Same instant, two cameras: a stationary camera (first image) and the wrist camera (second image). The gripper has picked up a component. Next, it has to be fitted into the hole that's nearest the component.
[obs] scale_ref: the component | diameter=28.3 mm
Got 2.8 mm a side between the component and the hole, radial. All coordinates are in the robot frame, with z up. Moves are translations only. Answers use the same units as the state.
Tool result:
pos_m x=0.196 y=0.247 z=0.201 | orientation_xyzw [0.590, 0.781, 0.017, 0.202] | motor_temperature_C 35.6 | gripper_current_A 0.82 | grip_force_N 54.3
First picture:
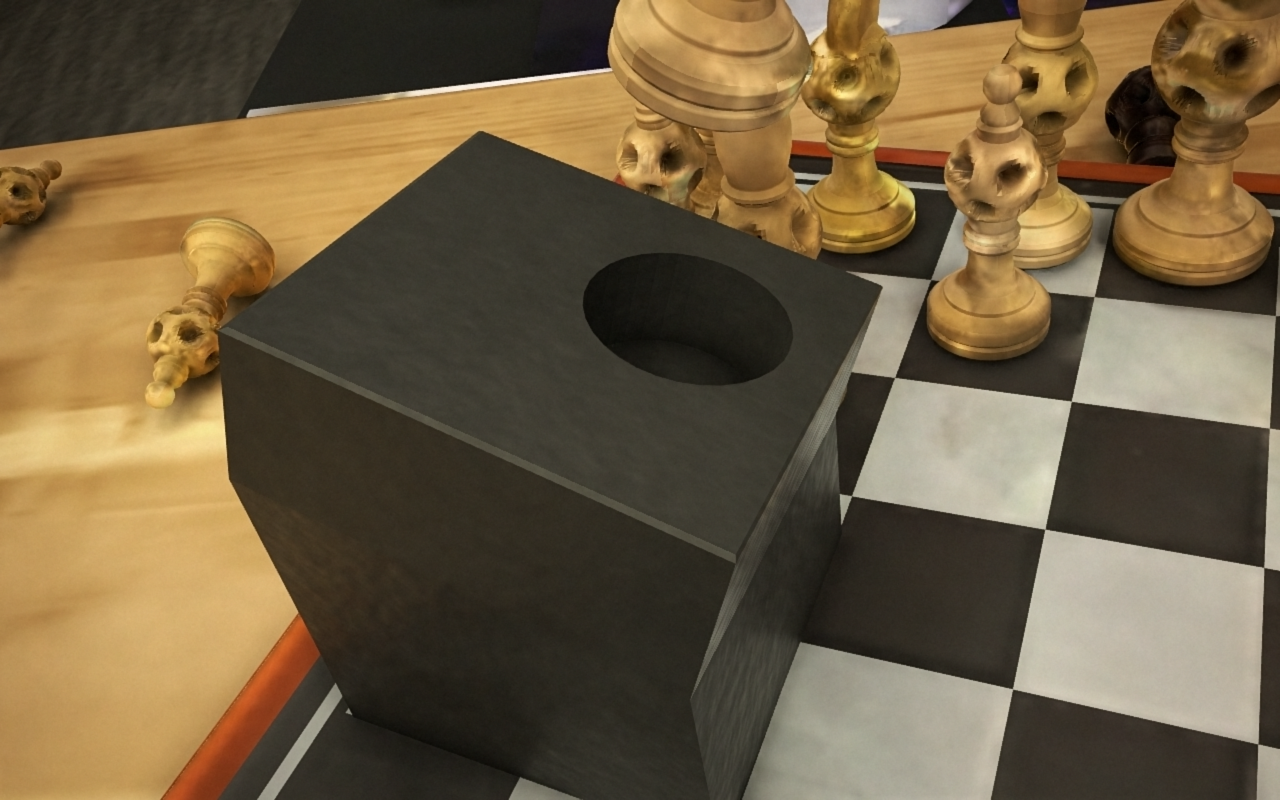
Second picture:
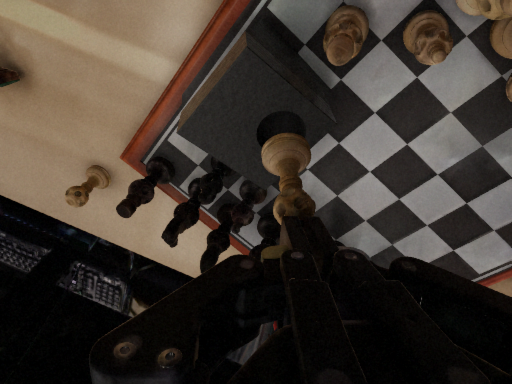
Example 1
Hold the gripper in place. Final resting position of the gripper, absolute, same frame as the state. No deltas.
x=0.196 y=0.247 z=0.201
